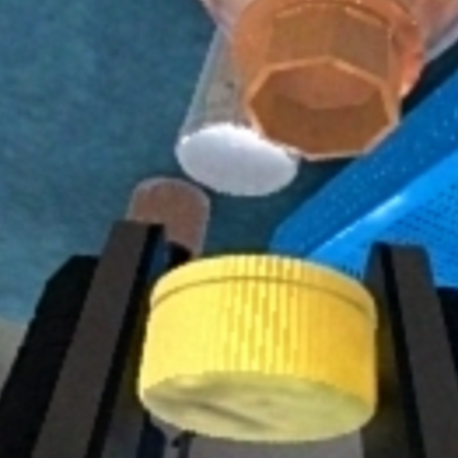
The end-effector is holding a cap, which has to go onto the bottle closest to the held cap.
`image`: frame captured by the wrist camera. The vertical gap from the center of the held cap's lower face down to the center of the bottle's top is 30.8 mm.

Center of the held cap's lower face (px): [262, 307]
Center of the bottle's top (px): [318, 113]
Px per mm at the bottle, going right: 6.4
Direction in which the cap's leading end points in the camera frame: [0.07, -0.80, 0.59]
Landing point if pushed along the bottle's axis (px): [288, 133]
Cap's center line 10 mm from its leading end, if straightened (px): [252, 379]
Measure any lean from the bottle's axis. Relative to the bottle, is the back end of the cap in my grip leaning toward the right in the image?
Yes
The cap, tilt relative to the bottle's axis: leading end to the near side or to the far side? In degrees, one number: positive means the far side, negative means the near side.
0
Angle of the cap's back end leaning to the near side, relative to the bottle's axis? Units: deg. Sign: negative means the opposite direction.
0
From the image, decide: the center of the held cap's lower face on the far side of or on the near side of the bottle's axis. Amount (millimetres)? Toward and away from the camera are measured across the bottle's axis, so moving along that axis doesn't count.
Far side, 6.1 mm
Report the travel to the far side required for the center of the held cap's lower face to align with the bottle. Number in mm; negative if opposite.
-6.1
